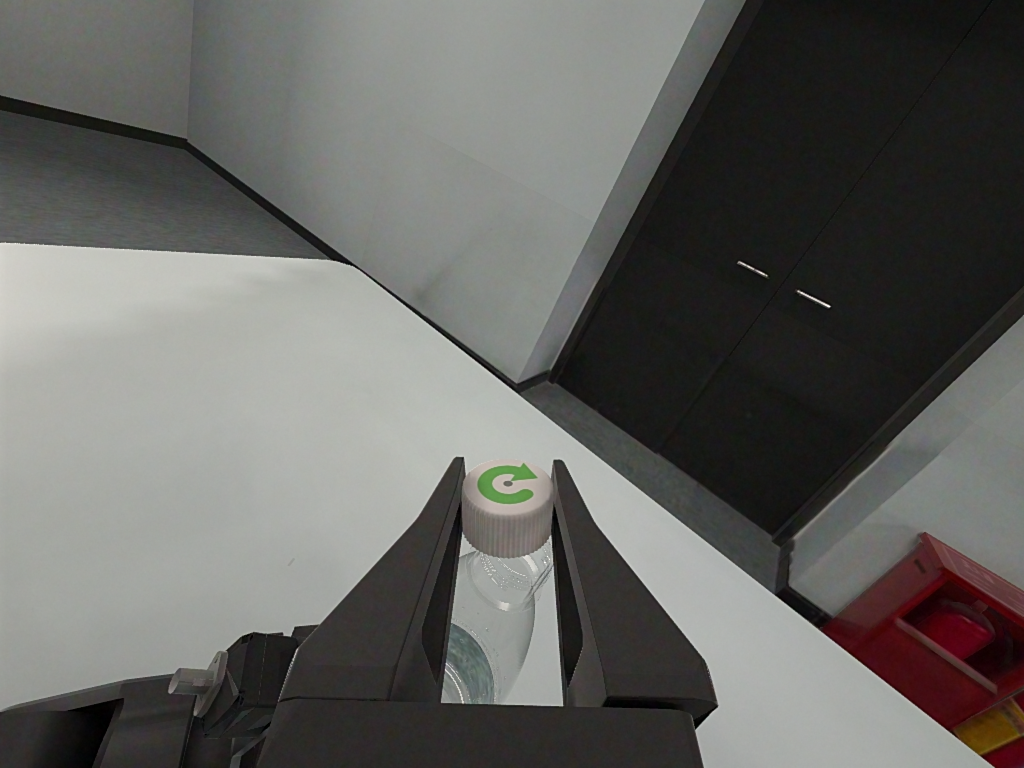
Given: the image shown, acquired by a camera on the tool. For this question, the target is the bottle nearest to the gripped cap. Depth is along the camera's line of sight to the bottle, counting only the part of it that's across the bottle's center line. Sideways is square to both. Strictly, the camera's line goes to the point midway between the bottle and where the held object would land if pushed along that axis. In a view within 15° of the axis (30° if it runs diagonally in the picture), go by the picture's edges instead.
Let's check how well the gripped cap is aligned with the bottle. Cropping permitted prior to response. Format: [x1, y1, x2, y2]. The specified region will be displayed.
[420, 430, 620, 630]
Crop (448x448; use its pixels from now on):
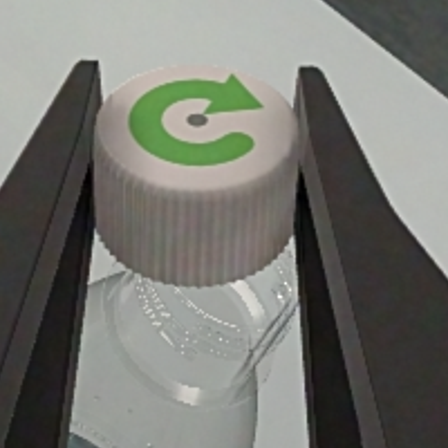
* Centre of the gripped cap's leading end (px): (194, 208)
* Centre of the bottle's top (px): (227, 257)
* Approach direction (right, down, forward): [-0.39, 0.80, 0.45]
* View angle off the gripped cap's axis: 47 deg
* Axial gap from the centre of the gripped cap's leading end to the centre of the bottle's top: 13 mm
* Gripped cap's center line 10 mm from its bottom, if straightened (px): (220, 164)
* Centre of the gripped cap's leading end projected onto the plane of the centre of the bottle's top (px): (163, 262)

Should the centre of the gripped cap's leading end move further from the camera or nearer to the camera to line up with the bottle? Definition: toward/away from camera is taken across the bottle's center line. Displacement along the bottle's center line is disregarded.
Further

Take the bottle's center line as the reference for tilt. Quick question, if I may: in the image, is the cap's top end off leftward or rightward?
It is off 21° leftward.
